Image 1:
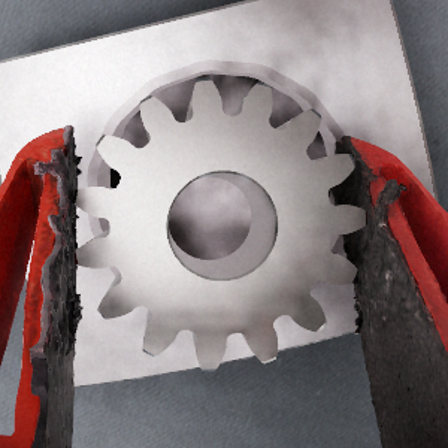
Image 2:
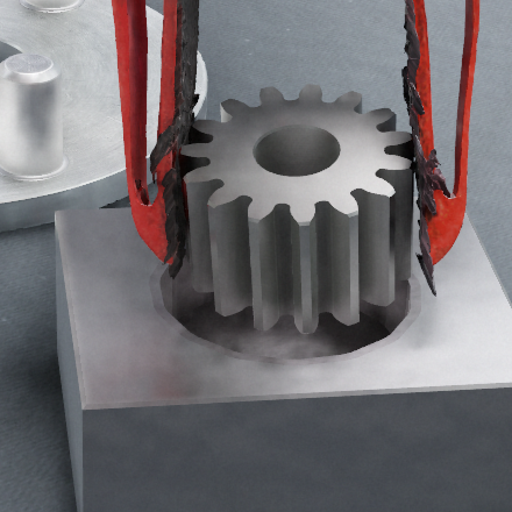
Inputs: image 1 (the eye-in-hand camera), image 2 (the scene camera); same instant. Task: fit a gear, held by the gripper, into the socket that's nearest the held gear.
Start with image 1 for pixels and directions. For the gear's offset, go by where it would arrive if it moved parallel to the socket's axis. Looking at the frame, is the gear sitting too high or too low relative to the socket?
Too low
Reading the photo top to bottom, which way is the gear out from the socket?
Toward the bottom
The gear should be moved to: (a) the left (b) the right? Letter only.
b
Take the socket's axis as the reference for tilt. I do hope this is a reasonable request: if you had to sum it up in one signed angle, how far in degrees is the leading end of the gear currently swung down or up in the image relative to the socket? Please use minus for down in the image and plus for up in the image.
-9°
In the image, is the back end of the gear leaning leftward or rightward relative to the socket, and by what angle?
Rightward, 4°
